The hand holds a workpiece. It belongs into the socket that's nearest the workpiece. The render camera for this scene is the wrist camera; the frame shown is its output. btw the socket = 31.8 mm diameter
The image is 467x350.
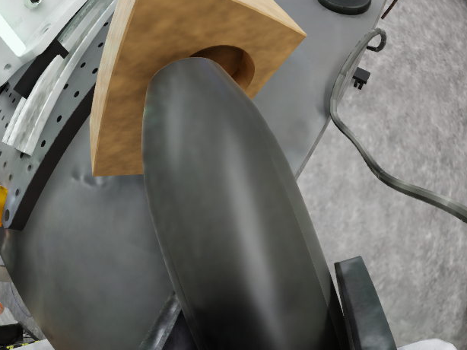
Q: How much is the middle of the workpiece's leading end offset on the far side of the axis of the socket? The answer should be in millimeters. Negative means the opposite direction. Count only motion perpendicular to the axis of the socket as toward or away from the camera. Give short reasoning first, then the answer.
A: Leading end at [184, 81], socket at [213, 80]
Gap along the axis ≈ 4.5 mm
Pushed straight in, it lands at [181, 73]
Its miss has a component of 19.2 px toward the camera
Scale that way ≈ 2.0 px/mm
Offset = 19.2 / 2.0 = 9.6 mm
=> -9.6
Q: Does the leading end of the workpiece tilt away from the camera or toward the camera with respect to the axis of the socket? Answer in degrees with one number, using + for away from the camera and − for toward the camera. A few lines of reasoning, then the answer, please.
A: If it were straight, the workpiece would be seen about 45° from end-on
It's seen about 53° from end-on
Its tail end leans 53 - 45 = 8° away from the camera, so its leading end points toward the camera
=> -8
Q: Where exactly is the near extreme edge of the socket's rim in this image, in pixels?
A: [203, 48]
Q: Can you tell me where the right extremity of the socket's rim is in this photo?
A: [254, 66]
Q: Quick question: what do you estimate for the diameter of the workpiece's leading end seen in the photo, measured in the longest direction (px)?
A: 78 px
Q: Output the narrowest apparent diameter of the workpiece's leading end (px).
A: 46 px
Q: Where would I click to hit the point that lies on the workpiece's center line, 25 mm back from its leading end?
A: [207, 151]
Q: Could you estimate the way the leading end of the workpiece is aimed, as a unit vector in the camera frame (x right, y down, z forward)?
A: [-0.33, -0.91, 0.25]
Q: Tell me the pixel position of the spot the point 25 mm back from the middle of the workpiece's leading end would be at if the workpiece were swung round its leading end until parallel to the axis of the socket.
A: [206, 145]
